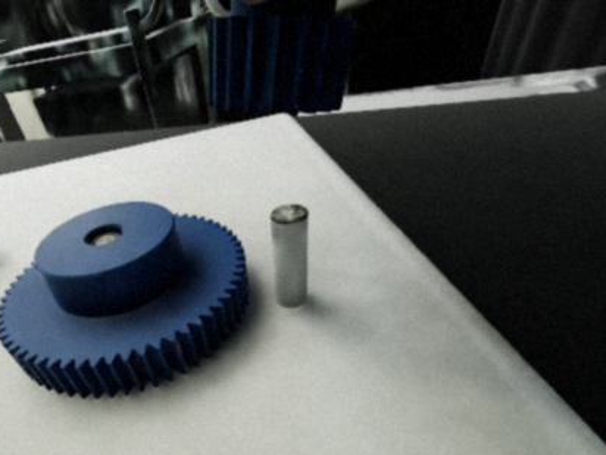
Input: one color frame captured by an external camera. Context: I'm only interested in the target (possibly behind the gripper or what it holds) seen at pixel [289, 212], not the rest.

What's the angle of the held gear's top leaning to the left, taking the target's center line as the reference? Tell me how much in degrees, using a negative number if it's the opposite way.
-9
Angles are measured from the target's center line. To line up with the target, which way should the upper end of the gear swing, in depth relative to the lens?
Toward the lens
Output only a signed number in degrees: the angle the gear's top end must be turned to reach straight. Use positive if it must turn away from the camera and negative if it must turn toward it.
-8
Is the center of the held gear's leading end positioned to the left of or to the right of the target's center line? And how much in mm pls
left, 2.0 mm
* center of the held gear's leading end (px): (273, 105)
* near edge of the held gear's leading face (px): (274, 114)
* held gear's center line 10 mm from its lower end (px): (281, 24)
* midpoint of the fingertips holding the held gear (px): (280, 10)
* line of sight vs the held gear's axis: 85 degrees
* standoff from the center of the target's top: 18.9 mm
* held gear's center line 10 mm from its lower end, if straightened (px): (269, 26)
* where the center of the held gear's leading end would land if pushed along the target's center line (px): (278, 214)
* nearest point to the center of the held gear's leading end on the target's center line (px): (286, 103)
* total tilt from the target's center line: 12 degrees
